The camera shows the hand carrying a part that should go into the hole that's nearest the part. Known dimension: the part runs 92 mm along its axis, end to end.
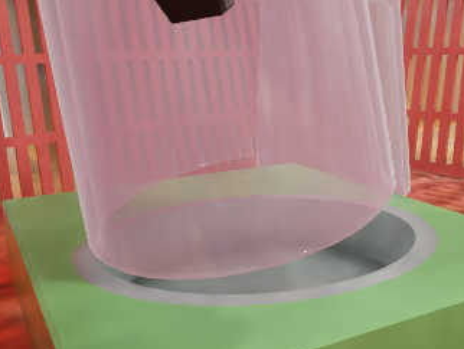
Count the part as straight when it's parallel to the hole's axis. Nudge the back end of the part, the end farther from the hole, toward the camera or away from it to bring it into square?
Away from it

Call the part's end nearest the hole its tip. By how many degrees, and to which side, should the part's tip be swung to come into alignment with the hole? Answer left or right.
8 degrees, left

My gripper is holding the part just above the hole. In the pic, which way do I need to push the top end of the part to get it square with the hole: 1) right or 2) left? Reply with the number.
1

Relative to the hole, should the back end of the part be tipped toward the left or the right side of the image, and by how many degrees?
Toward the right side, 8 degrees

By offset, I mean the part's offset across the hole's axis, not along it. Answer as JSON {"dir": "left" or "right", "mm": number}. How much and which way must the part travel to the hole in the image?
{"dir": "right", "mm": 2.9}

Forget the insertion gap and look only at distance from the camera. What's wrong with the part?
Too close to the camera.

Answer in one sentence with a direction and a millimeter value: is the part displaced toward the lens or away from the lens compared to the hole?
It is displaced 2.7 mm toward the lens.
